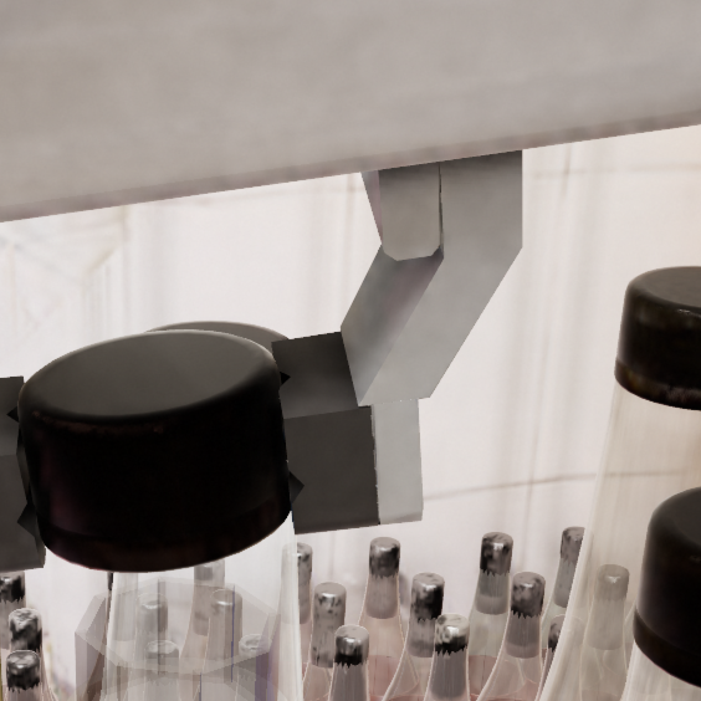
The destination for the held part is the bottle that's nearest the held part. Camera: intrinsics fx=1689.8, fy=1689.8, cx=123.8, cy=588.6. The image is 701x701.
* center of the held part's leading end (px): (165, 513)
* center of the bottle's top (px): (178, 622)
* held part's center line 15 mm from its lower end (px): (148, 393)
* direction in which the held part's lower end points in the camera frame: [0.14, 0.88, 0.46]
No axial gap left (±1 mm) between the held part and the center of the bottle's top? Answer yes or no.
no
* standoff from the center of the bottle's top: 12.0 mm
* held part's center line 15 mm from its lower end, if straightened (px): (165, 392)
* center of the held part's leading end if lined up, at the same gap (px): (179, 530)
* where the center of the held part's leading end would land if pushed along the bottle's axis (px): (165, 604)
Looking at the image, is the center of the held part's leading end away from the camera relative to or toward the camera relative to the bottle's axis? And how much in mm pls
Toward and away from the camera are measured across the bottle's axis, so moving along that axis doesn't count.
away, 4.5 mm
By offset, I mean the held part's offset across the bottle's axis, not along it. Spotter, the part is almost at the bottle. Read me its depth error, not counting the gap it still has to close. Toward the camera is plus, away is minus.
-4.5 mm
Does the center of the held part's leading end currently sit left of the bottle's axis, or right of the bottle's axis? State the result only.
left
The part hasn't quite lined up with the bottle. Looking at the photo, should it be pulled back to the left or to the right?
It should be pulled back to the right.
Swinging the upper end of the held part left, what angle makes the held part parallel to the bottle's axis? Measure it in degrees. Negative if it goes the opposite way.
-7
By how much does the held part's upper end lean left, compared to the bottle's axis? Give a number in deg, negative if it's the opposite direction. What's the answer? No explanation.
7
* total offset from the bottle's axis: 4.8 mm
